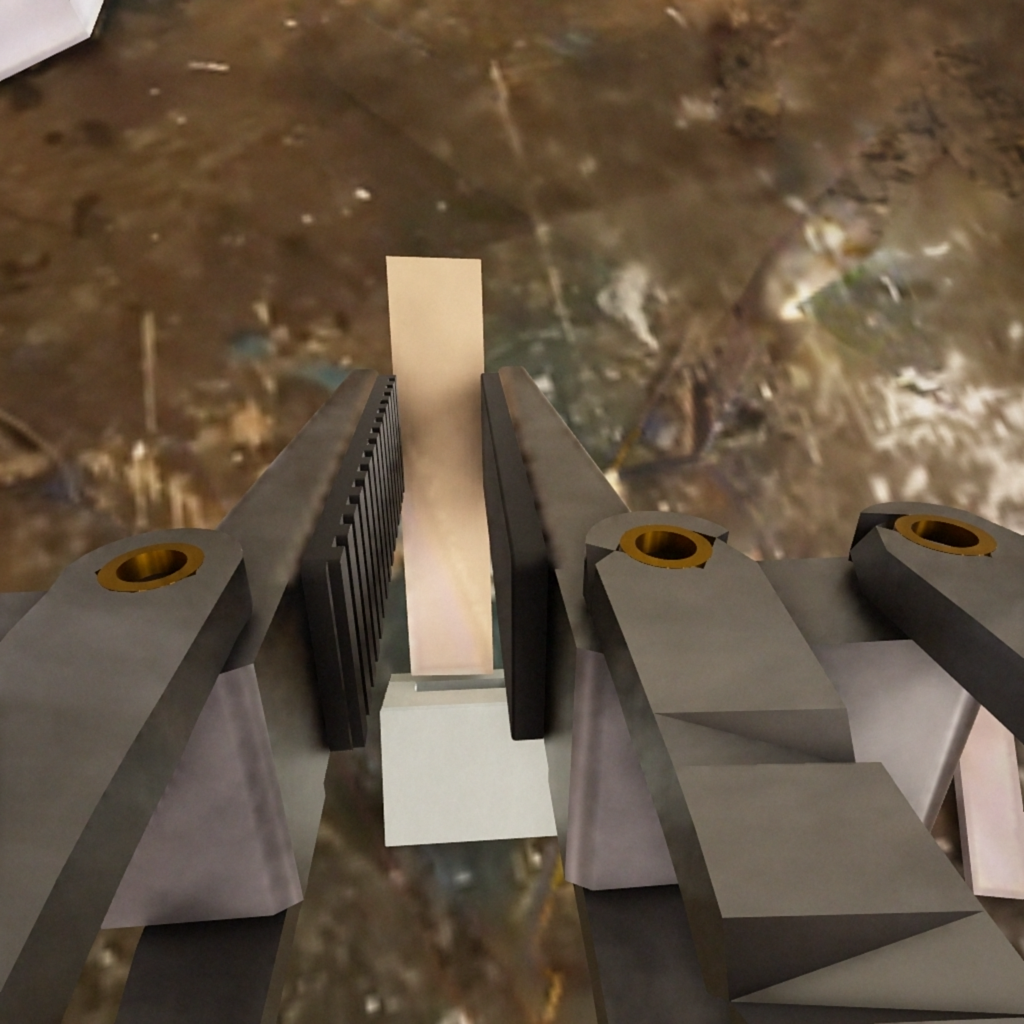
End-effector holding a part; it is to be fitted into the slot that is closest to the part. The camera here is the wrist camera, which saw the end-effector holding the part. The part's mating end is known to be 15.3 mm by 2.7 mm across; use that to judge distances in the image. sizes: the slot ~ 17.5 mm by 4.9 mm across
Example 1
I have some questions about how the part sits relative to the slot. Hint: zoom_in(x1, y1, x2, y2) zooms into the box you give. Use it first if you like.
zoom_in(310, 390, 670, 750)
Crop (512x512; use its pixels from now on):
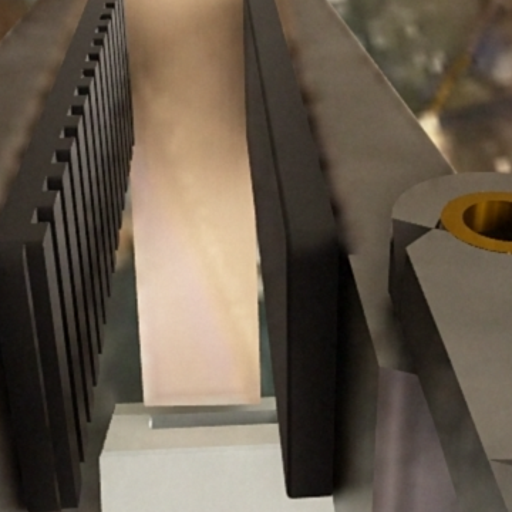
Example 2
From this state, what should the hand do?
Swing the part's tail end 3 degrees away from the camera, pivoting on its leading end. Move the part 0.002 m right and 0.002 m towards the camera. Then slide it straight in.
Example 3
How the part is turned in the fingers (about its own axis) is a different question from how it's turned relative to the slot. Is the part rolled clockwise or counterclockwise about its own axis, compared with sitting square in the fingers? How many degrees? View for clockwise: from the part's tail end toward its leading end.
2 degrees clockwise
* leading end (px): (203, 402)
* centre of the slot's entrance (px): (217, 419)
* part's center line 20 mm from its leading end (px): (197, 254)
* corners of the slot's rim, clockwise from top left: (151, 415), (283, 409), (286, 423), (148, 429)
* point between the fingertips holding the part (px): (186, 64)
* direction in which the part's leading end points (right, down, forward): [0.02, 0.98, 0.17]
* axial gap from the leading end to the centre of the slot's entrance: 0.002 m
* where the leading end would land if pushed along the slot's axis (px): (203, 414)
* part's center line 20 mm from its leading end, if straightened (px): (199, 252)
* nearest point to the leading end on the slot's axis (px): (217, 406)
